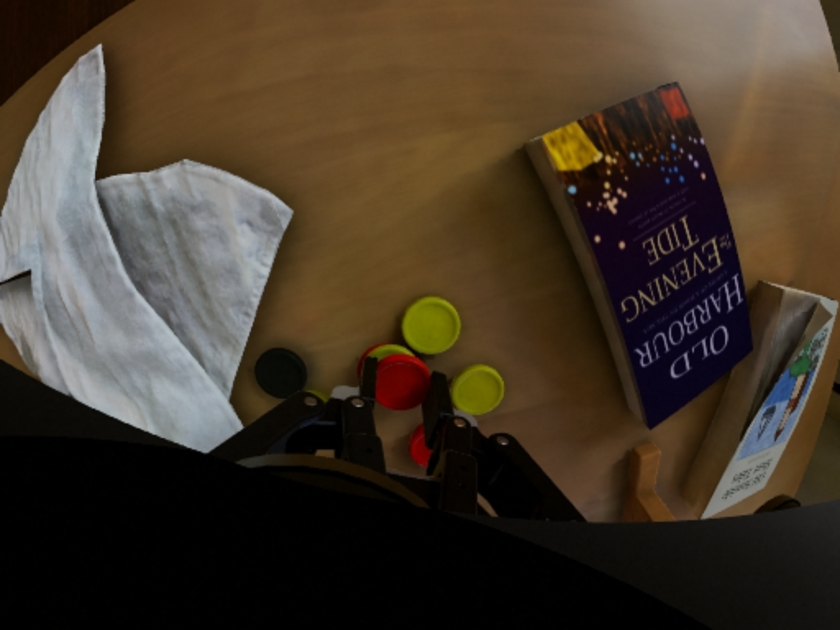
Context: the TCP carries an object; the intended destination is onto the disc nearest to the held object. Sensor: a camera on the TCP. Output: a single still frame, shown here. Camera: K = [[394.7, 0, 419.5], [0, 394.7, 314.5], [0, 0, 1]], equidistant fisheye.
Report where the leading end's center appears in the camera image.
(400, 380)

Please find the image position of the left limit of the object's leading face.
(369, 379)

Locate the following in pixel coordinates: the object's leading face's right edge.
(430, 380)

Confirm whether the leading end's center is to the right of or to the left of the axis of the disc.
Right

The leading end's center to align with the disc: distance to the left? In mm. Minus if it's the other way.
5.0

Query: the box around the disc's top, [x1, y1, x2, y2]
[361, 348, 420, 400]

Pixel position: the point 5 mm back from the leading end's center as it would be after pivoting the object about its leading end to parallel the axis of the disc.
(400, 384)

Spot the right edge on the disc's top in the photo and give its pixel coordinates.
(420, 375)

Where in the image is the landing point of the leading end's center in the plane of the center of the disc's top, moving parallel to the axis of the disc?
(400, 371)

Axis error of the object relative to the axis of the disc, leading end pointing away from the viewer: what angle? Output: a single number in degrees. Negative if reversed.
-4

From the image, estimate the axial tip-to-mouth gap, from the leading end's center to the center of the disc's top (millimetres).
10.0 mm
